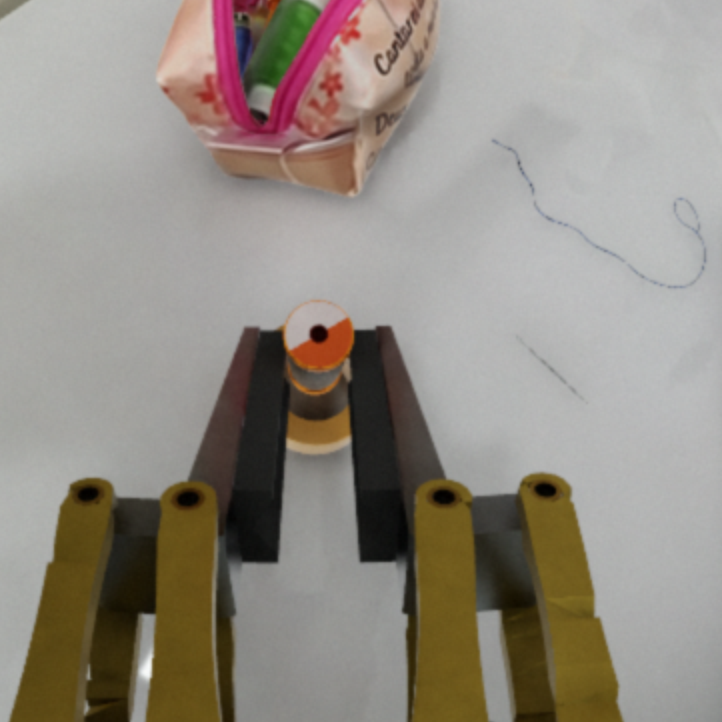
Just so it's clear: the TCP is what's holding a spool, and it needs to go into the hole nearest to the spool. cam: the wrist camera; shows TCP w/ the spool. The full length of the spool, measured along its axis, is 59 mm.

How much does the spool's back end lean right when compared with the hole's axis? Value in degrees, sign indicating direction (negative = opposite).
0.0
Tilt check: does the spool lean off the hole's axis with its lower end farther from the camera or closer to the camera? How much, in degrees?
Farther, 7.3°
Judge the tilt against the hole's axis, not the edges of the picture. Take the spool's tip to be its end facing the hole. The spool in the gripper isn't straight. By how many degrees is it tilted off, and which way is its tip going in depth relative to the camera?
7.3°, tip away from the camera
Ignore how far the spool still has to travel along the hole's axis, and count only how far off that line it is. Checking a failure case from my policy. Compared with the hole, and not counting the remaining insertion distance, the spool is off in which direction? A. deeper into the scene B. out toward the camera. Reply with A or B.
A
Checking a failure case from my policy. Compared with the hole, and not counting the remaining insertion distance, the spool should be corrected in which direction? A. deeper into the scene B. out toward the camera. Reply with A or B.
B
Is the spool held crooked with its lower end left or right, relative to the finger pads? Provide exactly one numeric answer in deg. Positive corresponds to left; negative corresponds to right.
1.9
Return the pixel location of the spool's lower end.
(315, 368)
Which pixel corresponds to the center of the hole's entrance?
(314, 379)
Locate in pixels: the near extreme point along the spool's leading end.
(312, 394)
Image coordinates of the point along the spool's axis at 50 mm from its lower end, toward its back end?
(318, 340)
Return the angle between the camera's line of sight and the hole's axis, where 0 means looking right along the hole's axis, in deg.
14.9°
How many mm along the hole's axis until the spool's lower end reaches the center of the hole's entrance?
Hard to tell when looking along the axis: roughly 0 to 11 mm. A look from the side would help.
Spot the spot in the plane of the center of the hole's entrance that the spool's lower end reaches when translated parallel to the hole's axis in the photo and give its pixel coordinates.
(314, 372)
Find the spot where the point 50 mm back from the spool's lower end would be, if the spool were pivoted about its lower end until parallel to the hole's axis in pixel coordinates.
(320, 316)
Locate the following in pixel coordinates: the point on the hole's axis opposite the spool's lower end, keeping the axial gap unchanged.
(314, 376)
